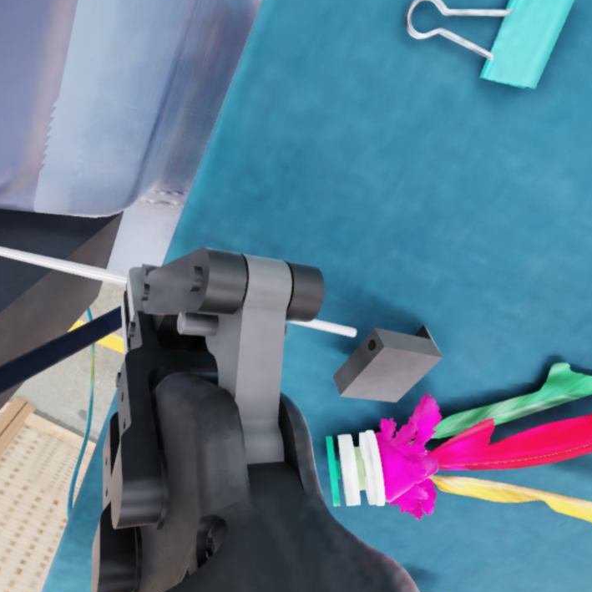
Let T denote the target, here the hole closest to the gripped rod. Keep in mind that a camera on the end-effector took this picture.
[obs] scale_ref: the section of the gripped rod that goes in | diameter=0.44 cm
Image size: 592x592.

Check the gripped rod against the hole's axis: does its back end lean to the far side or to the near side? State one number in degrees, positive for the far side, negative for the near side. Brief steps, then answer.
If it were straight, the gripped rod would be seen about 51° from end-on
It's seen about 62° from end-on
Its back end leans 62 - 51 = 11° to the far side, so its leading end points to the near side
Final answer: 11

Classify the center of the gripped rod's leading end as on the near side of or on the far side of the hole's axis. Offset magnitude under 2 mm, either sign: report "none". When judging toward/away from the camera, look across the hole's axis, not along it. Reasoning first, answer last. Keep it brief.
Leading end at (355, 333), hole at (371, 345)
Gap along the axis ≈ 5.9 mm
Pushed straight in, it lands at (364, 334)
Its miss has a component of 9.1 px to the far side
Scale that way ≈ 1.39 px/mm
Offset = 9.1 / 1.39 = 6.5 mm
Final answer: Far side

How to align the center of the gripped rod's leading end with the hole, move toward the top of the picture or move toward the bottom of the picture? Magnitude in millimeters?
4.1 mm down

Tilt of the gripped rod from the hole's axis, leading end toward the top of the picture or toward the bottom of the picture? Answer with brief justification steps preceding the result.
Leading end at (355, 333)
50 mm back along its center line: (257, 310)
If it were straight, that would be at (263, 315)
The difference has a component of 3.7 px toward the top of the picture
At about 2.29 px/mm, that's 3.7 / 2.29 = 1.6 mm
Its back end leans asin(1.6 / 50) = 2° that way, so its leading end points toward the bottom of the picture
Final answer: Down

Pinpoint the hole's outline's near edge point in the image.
(375, 345)

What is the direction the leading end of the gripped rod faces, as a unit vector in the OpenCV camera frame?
[0.93, 0.24, 0.28]

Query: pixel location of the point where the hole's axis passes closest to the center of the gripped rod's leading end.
(362, 343)

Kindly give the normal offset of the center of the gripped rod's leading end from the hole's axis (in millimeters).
7.7
